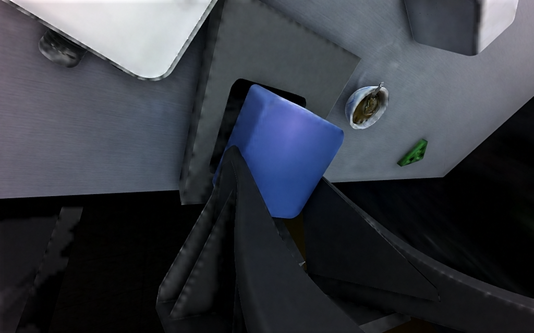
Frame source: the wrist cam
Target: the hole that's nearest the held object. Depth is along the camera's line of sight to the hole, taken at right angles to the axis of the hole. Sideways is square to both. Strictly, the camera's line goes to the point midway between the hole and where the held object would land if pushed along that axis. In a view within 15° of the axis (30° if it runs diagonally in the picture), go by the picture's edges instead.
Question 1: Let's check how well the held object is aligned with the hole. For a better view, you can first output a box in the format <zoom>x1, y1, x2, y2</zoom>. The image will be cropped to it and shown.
<zoom>170, 20, 390, 240</zoom>
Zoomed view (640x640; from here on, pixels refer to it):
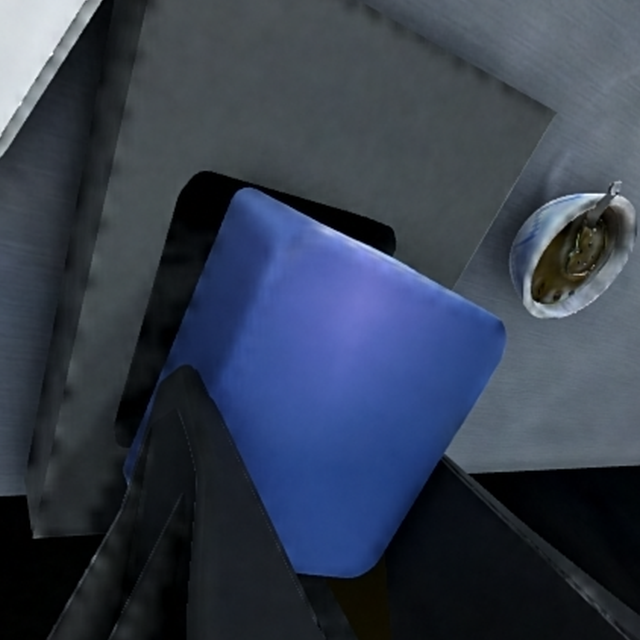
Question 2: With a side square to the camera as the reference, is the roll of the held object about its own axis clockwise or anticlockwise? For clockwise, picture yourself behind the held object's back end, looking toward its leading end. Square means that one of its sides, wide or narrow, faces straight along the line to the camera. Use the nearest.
Anticlockwise
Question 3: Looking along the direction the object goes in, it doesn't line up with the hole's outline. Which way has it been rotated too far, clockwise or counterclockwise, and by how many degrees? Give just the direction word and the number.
clockwise 9
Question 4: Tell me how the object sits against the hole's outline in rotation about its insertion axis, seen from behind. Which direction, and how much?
Clockwise, 9 degrees
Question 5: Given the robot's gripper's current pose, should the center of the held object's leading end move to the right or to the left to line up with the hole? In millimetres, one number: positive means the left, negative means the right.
0.2
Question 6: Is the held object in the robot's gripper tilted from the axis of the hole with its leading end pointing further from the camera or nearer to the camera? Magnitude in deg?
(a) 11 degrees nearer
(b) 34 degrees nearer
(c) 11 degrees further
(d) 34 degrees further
c
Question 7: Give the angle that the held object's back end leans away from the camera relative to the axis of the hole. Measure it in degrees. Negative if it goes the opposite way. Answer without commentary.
-11
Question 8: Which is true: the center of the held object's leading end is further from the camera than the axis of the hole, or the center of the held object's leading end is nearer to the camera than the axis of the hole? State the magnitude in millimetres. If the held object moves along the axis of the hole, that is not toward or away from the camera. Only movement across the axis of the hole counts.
Further, 3.3 mm
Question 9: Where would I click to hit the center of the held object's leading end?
(275, 372)
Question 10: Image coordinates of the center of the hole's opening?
(253, 341)
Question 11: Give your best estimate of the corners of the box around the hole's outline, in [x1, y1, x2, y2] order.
[107, 162, 406, 450]
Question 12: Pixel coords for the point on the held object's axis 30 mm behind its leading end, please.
(329, 429)
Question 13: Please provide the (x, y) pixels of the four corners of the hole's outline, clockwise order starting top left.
(187, 162), (406, 229), (293, 450), (107, 447)
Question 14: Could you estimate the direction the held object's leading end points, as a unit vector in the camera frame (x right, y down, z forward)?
[-0.39, -0.47, 0.79]
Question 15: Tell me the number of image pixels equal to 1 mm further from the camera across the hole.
3.0
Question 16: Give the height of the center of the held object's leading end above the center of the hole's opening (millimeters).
11.0 mm
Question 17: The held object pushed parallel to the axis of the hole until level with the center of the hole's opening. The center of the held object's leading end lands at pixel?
(259, 348)
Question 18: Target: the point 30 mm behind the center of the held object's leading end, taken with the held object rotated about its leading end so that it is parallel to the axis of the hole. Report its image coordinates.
(328, 452)
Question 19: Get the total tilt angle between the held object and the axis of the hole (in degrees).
12 degrees
